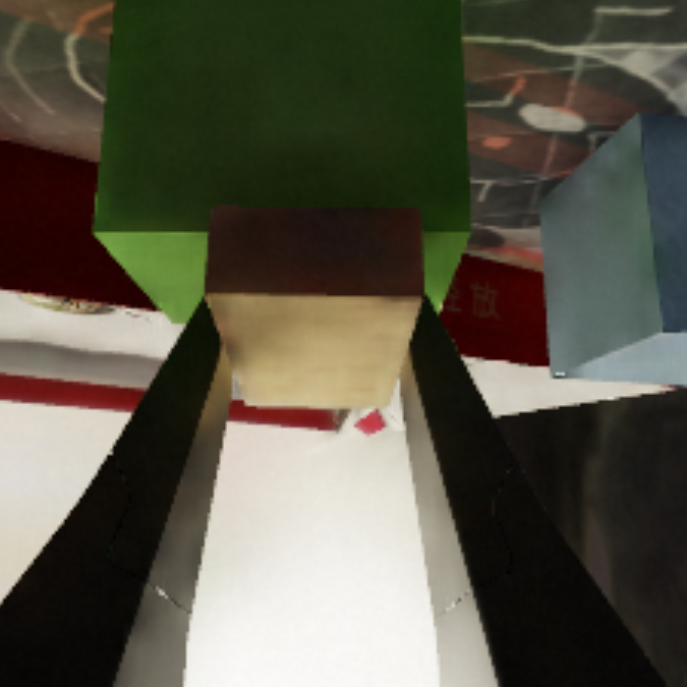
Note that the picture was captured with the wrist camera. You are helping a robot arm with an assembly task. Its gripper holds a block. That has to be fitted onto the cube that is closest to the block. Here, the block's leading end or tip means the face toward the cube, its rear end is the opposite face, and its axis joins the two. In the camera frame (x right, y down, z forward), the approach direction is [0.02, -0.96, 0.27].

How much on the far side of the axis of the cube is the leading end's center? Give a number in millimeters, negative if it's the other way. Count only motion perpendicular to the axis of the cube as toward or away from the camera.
-14.5
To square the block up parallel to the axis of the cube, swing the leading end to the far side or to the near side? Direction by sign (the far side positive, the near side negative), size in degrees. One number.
-5
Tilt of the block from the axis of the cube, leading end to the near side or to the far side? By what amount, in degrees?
5 degrees to the far side
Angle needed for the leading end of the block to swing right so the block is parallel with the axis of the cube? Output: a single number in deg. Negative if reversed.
0
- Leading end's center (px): (317, 288)
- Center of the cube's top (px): (293, 288)
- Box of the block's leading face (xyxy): [208, 202, 422, 345]
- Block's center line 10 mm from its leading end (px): (316, 342)
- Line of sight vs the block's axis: 67 degrees
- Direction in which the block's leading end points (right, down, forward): [0.02, -0.93, 0.36]
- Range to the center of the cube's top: 15.3 cm
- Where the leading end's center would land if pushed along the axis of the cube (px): (317, 265)
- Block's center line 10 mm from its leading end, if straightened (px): (316, 344)
